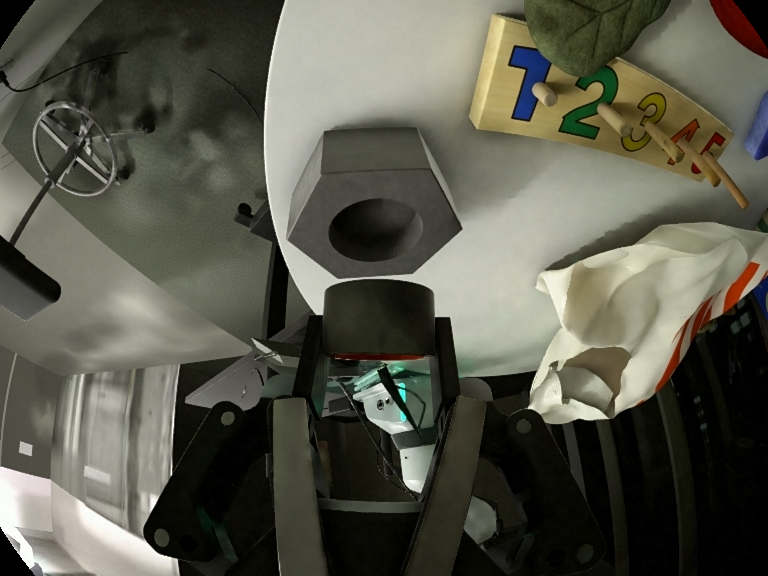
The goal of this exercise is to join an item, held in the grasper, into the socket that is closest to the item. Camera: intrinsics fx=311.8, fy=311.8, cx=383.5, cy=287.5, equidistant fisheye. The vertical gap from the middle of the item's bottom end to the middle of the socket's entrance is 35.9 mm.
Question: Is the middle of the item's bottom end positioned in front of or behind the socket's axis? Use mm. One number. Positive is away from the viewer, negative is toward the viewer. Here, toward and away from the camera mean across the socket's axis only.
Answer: -2.2
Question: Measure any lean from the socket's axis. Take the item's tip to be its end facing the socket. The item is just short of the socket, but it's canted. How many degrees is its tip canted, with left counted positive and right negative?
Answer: -6.7°
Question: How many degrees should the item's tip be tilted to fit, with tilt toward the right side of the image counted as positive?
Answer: -6.7°
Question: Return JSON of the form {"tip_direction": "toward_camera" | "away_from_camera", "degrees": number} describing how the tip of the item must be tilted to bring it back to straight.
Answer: {"tip_direction": "away_from_camera", "degrees": 14.5}
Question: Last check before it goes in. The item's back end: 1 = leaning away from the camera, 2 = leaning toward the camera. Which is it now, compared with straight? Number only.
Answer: 1
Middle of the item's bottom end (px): [379, 295]
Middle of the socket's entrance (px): [375, 233]
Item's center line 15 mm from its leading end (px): [378, 330]
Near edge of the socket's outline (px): [372, 198]
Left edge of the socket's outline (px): [328, 239]
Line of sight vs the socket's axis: 48.7 deg
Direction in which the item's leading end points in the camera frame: [0.01, -0.96, 0.29]
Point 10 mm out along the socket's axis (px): [377, 249]
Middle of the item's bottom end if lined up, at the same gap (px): [382, 297]
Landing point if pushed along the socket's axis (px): [372, 230]
